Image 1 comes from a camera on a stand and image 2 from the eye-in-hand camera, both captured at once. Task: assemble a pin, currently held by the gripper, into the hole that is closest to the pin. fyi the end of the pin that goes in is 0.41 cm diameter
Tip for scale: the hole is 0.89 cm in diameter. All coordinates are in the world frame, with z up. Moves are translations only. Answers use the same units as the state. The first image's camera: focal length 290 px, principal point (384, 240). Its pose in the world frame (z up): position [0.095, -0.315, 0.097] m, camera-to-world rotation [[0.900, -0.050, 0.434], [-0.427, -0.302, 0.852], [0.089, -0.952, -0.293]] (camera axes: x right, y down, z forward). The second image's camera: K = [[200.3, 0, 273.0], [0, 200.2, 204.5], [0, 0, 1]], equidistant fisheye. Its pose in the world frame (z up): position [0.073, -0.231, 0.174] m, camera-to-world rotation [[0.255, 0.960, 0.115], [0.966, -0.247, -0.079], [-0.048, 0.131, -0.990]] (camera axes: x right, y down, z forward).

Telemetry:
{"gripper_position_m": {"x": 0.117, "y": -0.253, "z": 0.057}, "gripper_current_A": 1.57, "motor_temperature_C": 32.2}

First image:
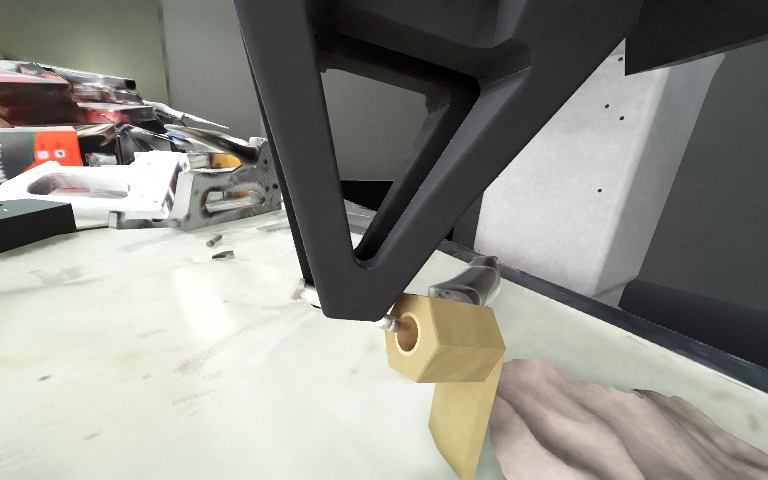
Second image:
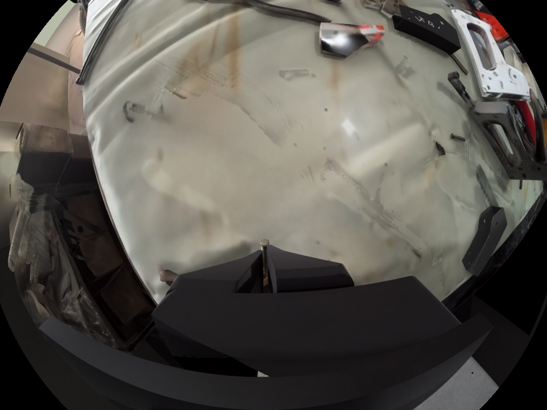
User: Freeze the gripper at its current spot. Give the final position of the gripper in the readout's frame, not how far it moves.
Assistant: {"x": 0.117, "y": -0.253, "z": 0.057}
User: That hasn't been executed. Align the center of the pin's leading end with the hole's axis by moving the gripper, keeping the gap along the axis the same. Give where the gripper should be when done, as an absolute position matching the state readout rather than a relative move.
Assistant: {"x": 0.117, "y": -0.257, "z": 0.057}
